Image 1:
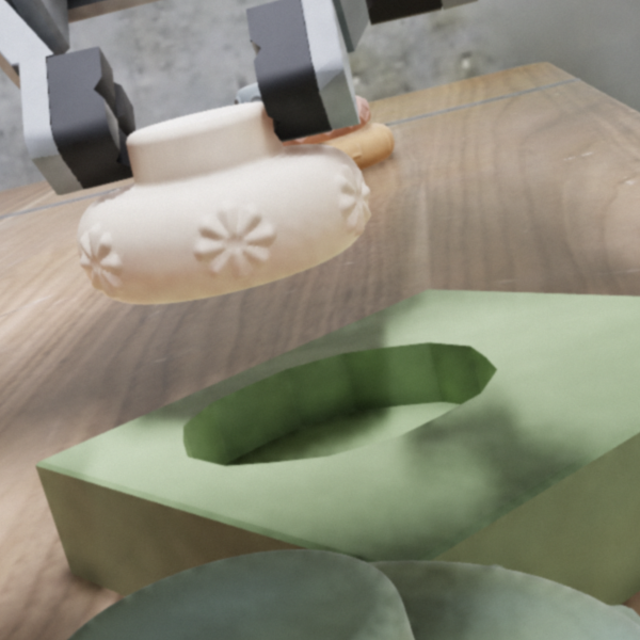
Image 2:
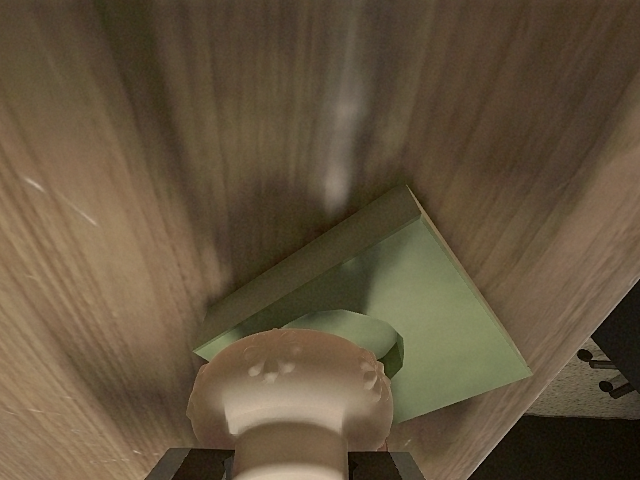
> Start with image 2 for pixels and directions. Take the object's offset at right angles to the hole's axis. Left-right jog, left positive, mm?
-13 mm
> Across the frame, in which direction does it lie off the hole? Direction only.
left
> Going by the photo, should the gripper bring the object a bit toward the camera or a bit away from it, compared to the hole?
A bit away from the camera, 22 mm.
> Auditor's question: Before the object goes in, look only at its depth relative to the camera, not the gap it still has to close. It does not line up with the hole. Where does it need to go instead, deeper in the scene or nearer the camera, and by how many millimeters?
Deeper in the scene, 22 mm
